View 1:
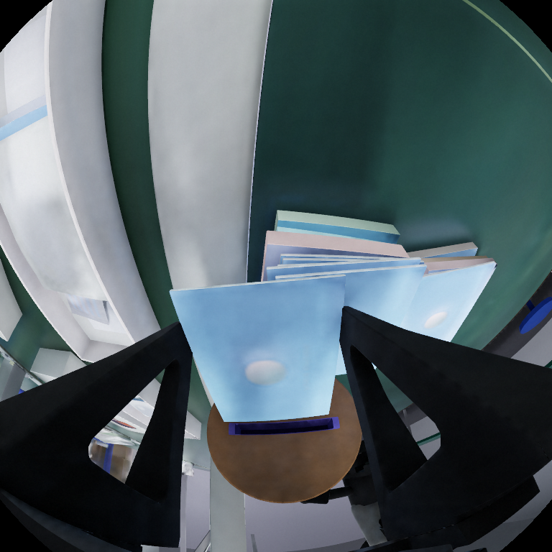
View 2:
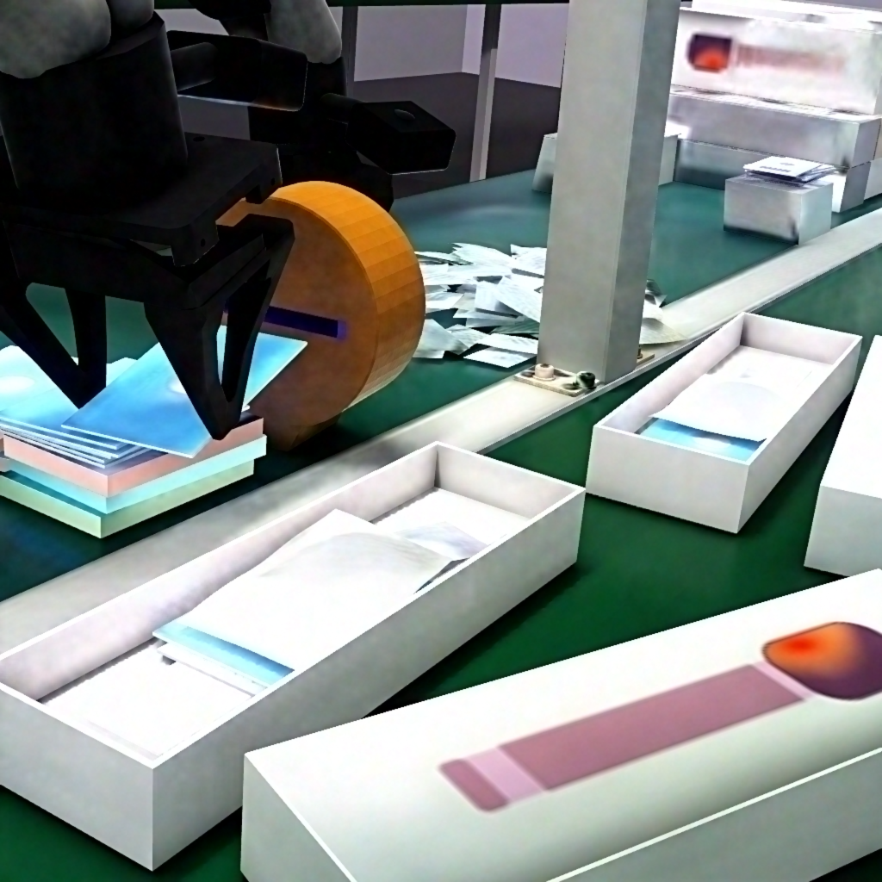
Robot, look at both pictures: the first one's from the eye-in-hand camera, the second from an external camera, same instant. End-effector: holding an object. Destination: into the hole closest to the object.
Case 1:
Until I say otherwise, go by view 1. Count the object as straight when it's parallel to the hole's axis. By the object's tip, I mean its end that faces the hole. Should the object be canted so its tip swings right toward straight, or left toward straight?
Left

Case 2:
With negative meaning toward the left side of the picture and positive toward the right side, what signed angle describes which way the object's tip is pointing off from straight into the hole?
+2°

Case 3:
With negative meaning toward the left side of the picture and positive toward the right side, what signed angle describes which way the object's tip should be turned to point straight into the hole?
-2°

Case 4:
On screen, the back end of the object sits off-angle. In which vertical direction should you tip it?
Down

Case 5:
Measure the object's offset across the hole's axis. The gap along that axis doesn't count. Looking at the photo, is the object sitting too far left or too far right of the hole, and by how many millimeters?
Too far left, 3.8 mm

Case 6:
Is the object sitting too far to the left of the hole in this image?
Yes

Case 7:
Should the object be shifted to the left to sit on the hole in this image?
No
